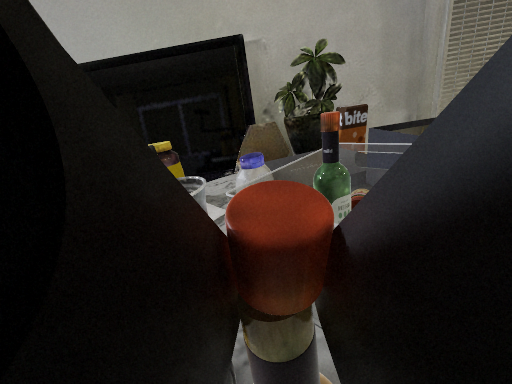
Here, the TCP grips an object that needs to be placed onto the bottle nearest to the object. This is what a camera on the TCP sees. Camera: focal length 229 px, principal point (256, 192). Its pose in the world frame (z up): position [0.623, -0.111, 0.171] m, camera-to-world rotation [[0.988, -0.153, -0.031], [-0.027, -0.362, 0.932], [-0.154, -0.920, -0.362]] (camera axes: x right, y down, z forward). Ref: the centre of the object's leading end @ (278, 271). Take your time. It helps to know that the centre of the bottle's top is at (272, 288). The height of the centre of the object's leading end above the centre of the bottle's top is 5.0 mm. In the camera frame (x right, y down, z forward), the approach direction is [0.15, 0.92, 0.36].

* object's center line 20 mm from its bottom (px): (278, 213)
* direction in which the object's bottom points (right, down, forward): [0.05, 0.83, 0.56]
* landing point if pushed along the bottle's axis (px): (280, 285)
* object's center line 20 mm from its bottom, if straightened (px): (267, 203)

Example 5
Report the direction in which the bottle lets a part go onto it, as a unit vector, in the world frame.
[0.00, 0.00, -1.00]

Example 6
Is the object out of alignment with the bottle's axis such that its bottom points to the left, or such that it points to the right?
left

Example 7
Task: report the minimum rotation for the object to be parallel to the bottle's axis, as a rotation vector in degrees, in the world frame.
[-13, -6, 0]

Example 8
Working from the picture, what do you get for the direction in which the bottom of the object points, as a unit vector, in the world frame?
[-0.10, 0.22, -0.97]

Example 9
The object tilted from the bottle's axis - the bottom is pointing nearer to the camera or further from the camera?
further

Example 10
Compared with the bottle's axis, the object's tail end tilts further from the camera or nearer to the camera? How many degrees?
nearer, 13°

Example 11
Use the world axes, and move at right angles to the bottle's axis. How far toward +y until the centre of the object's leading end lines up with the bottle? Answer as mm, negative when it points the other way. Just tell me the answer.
0

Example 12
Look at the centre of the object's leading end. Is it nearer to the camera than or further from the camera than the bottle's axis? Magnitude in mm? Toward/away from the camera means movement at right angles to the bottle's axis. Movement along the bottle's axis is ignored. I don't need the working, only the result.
0 mm

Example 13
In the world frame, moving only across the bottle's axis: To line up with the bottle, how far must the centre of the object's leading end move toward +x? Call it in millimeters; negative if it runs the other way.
-2
